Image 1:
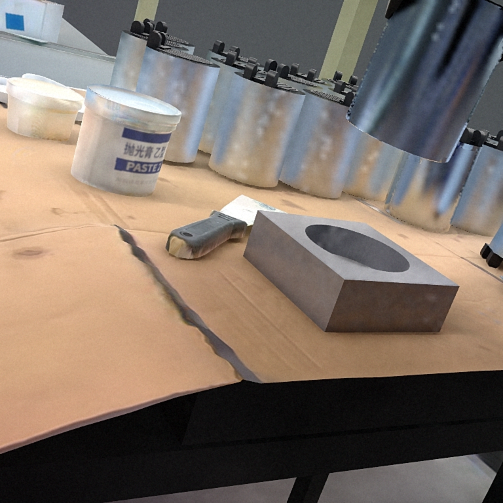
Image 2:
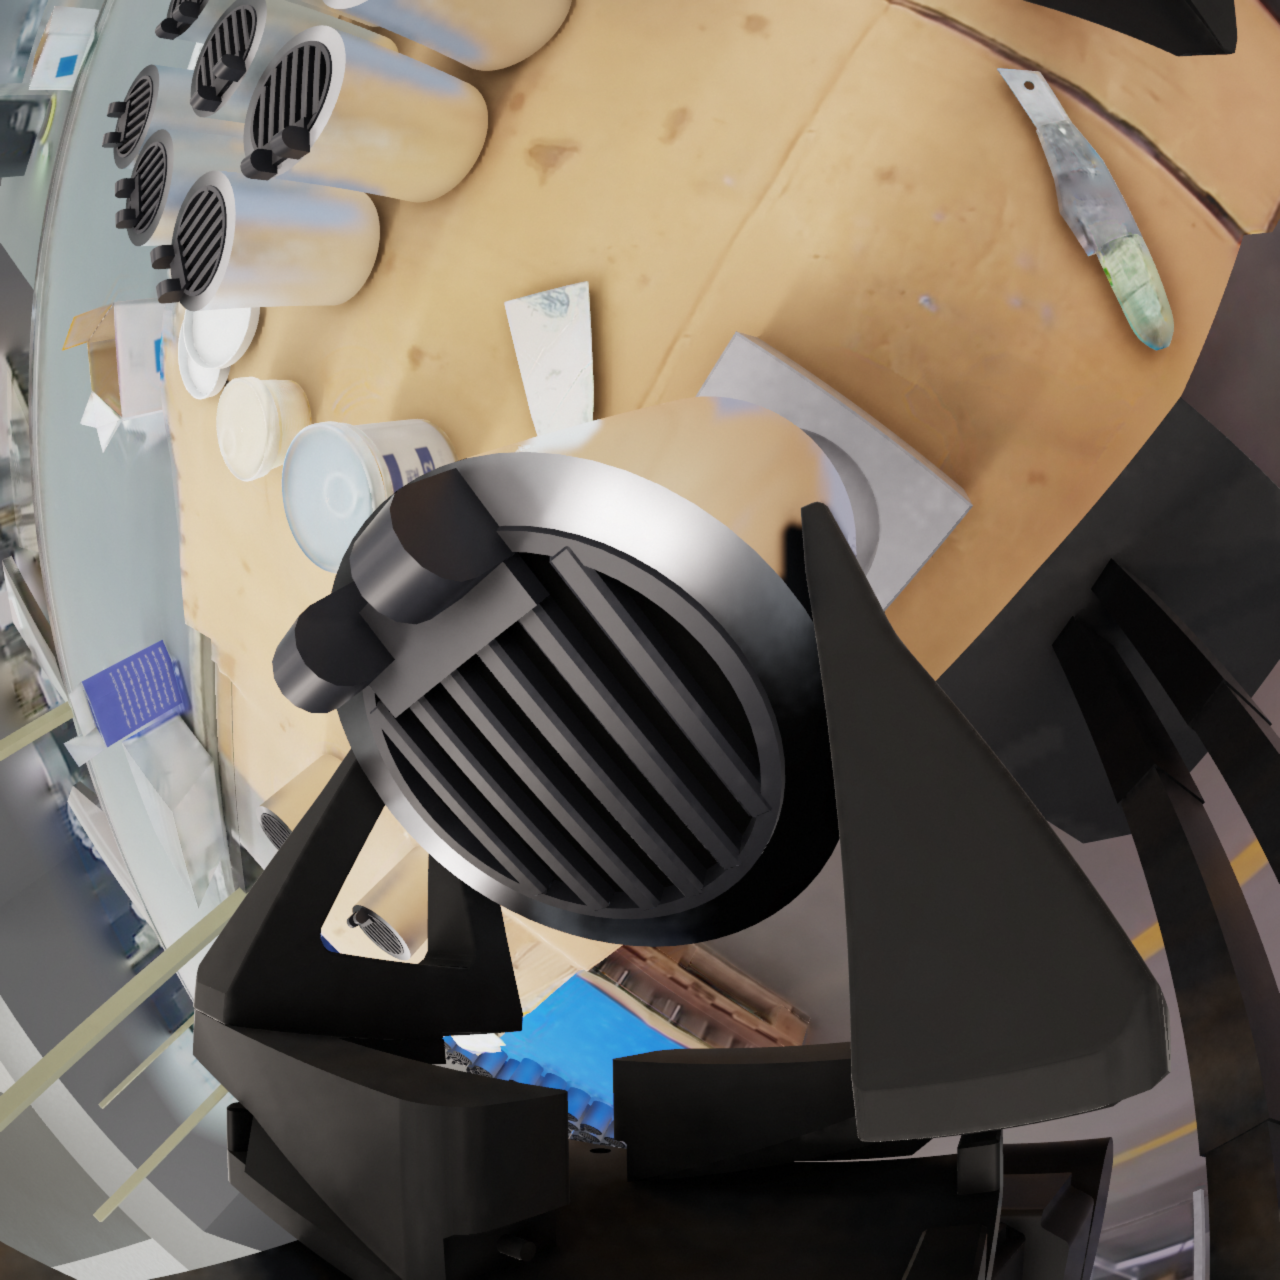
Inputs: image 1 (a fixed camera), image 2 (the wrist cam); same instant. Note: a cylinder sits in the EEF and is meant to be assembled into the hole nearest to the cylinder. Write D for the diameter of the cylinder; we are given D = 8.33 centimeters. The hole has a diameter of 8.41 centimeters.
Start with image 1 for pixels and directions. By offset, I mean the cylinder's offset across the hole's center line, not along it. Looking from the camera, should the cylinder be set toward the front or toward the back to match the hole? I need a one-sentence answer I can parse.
It should be set toward the front.
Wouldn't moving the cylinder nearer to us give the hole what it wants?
Yes
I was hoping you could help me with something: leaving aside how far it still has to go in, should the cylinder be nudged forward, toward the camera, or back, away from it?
forward
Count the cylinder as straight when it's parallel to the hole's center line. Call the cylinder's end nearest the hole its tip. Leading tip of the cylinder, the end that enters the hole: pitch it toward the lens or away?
Toward the lens
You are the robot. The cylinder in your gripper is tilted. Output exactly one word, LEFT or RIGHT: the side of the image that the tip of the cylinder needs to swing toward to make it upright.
RIGHT
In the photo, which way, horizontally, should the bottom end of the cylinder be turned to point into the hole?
Right
